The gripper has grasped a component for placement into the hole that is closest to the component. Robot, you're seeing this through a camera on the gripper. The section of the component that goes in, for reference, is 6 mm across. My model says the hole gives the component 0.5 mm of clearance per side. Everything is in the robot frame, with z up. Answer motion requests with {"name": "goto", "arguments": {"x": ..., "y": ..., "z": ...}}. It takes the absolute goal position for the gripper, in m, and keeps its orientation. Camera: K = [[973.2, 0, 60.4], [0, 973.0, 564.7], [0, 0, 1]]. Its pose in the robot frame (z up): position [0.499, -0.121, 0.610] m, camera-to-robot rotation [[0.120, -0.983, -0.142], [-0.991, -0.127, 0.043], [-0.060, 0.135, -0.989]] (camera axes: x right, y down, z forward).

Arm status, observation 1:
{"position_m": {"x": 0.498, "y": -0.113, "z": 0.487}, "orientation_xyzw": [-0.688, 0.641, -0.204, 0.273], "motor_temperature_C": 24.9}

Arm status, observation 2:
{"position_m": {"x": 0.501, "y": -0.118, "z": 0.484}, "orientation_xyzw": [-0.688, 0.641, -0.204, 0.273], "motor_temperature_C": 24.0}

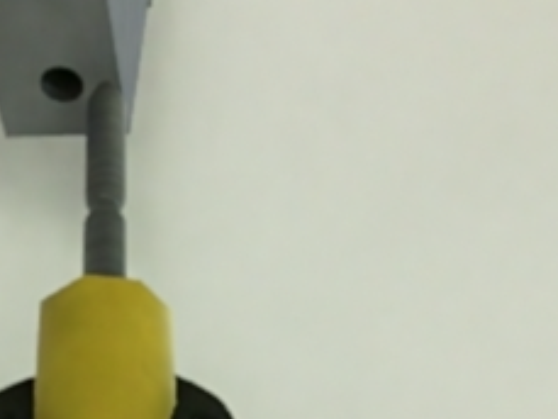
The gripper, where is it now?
{"x": 0.501, "y": -0.118, "z": 0.484}
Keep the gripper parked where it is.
{"name": "goto", "arguments": {"x": 0.501, "y": -0.118, "z": 0.484}}
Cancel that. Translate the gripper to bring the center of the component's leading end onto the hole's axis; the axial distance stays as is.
{"name": "goto", "arguments": {"x": 0.500, "y": -0.111, "z": 0.482}}
